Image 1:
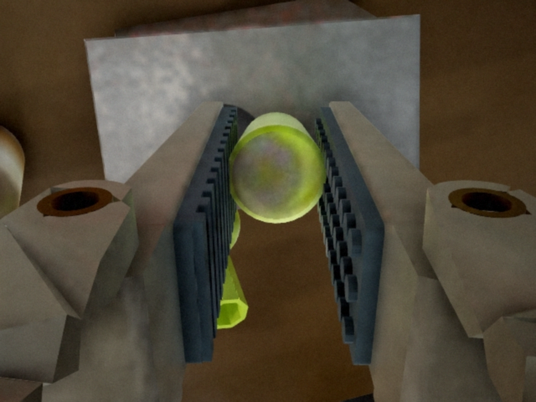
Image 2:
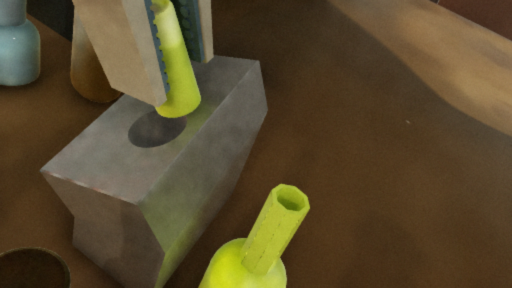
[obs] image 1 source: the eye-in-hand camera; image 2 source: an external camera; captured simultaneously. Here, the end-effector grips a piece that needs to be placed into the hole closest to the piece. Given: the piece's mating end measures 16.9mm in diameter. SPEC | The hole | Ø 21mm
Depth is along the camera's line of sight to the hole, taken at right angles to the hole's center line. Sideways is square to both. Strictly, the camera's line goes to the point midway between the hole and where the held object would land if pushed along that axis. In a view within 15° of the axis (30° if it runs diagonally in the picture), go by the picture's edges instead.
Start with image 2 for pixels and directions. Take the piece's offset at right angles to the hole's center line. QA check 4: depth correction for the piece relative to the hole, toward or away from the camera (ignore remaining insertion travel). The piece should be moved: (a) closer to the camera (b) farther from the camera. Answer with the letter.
a
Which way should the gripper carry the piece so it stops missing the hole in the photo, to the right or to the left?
It should carry it to the left.
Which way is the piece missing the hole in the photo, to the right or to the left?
It's missing it to the right.
